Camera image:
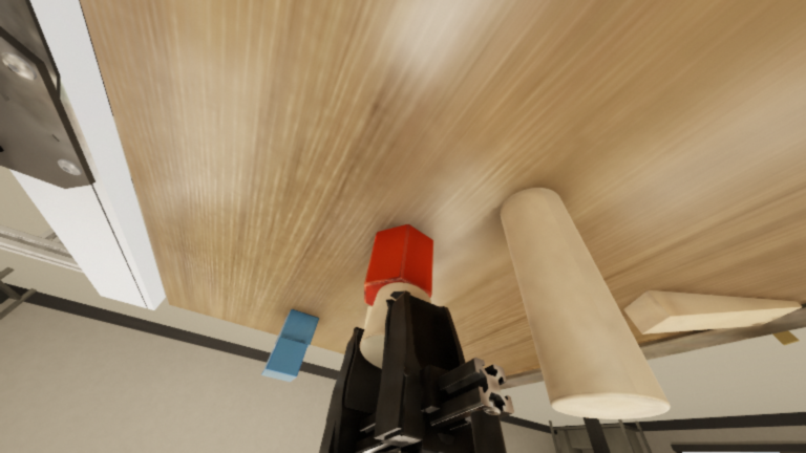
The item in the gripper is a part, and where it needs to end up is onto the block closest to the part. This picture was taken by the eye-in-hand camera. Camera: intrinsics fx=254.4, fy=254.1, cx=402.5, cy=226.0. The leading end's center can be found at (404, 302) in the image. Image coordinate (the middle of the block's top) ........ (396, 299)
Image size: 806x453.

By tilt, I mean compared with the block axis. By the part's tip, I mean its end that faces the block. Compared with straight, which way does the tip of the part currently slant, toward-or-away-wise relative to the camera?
Away from the camera
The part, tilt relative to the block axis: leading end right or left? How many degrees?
Right, 5°
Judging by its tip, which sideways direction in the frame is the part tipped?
Right
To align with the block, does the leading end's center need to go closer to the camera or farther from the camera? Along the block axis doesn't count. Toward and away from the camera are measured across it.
Farther
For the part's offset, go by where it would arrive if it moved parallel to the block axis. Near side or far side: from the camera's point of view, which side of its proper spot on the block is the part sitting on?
Near side
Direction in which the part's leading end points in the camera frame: [0.18, -0.54, 0.82]
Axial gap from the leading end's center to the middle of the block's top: 5.8 mm
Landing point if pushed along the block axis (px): (405, 292)
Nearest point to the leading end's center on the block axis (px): (395, 308)
